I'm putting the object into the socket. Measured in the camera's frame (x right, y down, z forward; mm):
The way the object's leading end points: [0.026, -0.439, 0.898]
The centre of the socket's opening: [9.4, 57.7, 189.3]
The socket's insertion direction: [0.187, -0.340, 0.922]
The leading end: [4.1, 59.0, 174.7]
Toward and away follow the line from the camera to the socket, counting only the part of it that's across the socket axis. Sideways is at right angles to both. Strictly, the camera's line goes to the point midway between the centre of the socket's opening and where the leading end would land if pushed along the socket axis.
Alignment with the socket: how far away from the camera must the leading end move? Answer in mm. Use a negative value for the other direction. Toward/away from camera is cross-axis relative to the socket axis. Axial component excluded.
+3.3
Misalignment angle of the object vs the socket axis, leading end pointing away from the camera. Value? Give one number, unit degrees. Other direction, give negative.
-4
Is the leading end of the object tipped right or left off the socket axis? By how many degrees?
10 deg left
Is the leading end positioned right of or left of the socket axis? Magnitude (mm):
3.2 mm left
